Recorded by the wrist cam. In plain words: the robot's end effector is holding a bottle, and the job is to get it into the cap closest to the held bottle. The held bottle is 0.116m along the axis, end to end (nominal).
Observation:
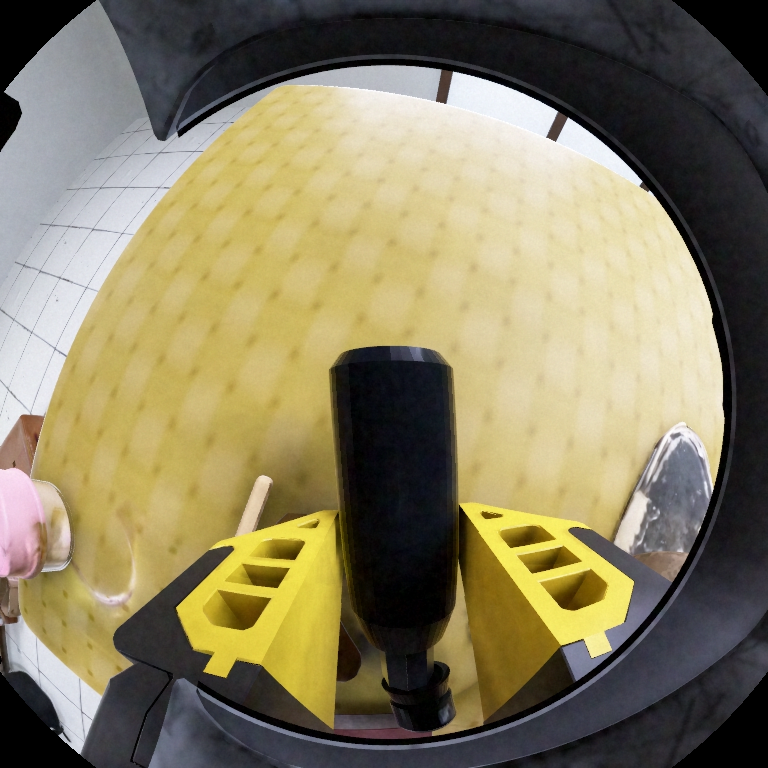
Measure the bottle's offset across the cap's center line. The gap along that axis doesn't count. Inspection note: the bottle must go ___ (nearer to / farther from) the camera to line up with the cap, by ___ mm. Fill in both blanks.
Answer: Farther from, 1 mm
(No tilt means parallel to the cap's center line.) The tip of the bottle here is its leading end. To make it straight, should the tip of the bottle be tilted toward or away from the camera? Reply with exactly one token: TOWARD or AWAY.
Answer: TOWARD
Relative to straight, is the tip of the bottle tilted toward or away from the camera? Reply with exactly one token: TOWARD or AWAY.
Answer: AWAY
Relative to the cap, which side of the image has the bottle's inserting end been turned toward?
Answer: Left
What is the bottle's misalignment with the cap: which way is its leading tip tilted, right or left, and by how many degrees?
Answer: Left, 7.4 degrees
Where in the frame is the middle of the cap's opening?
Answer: (415, 677)
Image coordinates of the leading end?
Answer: (407, 673)
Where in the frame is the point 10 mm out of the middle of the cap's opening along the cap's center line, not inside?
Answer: (411, 658)
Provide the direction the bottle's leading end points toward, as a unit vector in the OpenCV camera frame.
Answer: [0.06, 1.00, -0.03]
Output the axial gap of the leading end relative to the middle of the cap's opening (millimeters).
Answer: 4
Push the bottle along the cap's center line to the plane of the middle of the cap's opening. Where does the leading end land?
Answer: (409, 680)
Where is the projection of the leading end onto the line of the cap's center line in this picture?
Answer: (414, 670)
